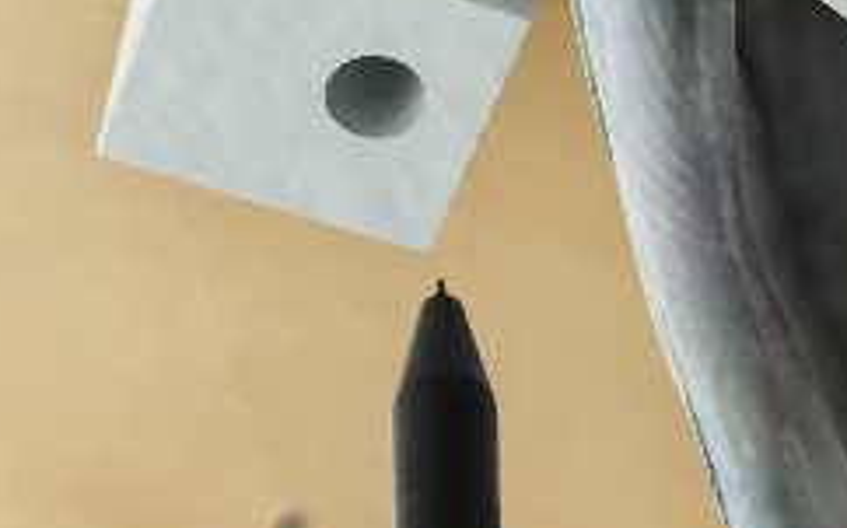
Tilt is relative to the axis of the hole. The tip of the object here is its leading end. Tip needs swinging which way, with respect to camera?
Toward the camera.

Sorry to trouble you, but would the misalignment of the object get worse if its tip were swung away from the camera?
Yes

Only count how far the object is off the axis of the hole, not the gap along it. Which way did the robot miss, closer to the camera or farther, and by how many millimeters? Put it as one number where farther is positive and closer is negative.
+9.9 mm

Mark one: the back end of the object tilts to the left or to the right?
right

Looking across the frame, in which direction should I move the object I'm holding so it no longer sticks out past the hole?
To the left.
